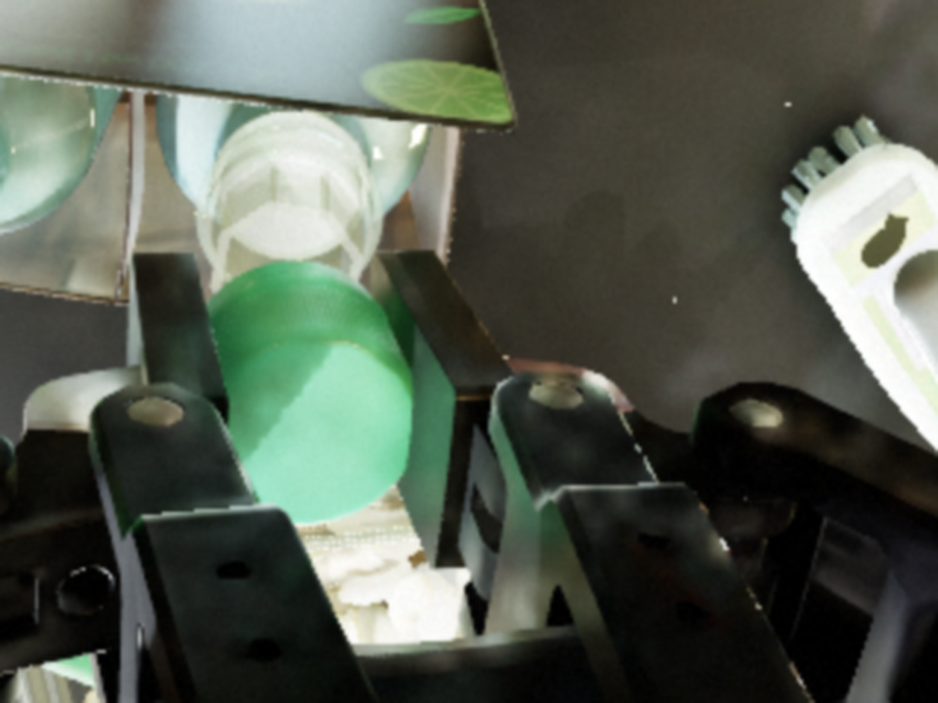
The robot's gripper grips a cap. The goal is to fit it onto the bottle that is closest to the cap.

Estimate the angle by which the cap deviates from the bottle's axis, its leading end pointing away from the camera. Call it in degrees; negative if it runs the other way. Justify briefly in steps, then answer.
Leading end at (287, 354)
10 mm back along its center line: (299, 393)
If it were straight, that would be at (285, 394)
The difference has a component of 1.4 px nearer to the camera
At about 7.75 px/mm, that's 1.4 / 7.75 = 0.2 mm
Its tail end leans asin(0.2 / 10) = 1° that way, so its leading end points further from the camera
Final answer: +1
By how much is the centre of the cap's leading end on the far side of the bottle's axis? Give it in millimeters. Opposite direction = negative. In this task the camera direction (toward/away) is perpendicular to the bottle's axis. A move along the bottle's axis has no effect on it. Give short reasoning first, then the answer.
Leading end at (287, 354), bottle at (286, 272)
Gap along the axis ≈ 17.0 mm
Pushed straight on, it lands at (290, 295)
Its miss has a component of 22.7 px further from the camera
Scale that way ≈ 7.03 px/mm
Offset = 22.7 / 7.03 = 3.2 mm
Final answer: +3.2
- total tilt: 9°
